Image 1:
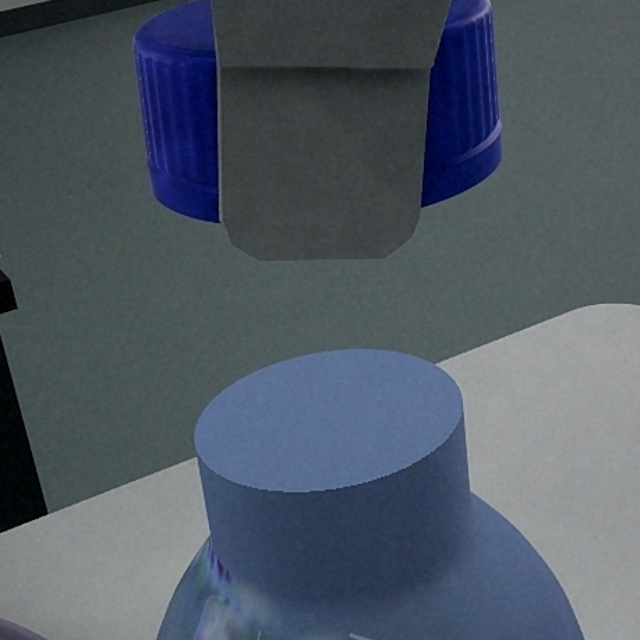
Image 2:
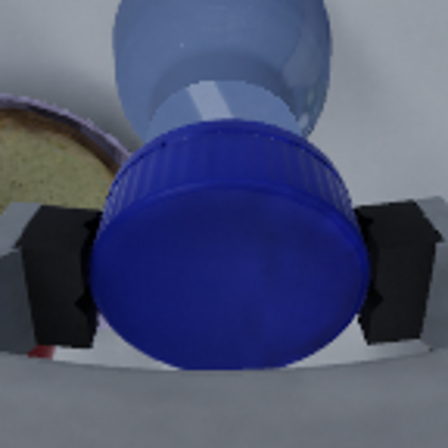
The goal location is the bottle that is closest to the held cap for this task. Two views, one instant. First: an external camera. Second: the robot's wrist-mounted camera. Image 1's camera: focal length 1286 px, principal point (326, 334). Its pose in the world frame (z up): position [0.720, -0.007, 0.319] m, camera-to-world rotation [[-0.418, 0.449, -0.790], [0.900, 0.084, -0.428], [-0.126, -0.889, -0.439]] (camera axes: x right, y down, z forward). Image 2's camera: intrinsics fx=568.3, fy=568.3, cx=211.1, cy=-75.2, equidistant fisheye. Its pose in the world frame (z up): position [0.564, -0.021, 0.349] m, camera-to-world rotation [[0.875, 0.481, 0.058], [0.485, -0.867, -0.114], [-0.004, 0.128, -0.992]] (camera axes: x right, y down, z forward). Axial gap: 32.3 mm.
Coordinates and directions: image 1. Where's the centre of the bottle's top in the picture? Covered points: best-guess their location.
(328, 413)
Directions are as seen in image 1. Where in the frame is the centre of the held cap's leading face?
(326, 165)
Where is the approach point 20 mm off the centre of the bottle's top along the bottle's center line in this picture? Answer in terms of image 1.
(307, 268)
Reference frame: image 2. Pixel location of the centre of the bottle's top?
(225, 149)
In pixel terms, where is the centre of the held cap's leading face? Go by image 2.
(228, 224)
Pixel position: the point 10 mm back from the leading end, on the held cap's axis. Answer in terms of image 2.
(228, 261)
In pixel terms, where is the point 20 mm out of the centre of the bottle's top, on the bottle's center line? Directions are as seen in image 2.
(227, 201)
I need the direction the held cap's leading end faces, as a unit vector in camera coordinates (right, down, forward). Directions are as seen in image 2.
[0.02, -0.09, 1.00]
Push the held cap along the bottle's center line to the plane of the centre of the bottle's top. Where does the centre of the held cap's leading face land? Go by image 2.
(224, 134)
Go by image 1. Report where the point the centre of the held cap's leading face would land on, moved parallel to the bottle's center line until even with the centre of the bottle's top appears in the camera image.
(358, 408)
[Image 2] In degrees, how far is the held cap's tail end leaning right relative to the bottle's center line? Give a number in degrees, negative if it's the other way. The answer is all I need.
-1
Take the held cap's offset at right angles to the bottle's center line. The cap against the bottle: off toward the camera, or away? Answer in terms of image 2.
toward the camera
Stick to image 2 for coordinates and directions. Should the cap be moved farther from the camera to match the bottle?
Yes
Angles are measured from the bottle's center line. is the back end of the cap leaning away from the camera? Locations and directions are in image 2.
no
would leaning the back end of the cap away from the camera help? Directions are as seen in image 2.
yes
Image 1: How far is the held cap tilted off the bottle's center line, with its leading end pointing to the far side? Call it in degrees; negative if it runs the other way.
-1
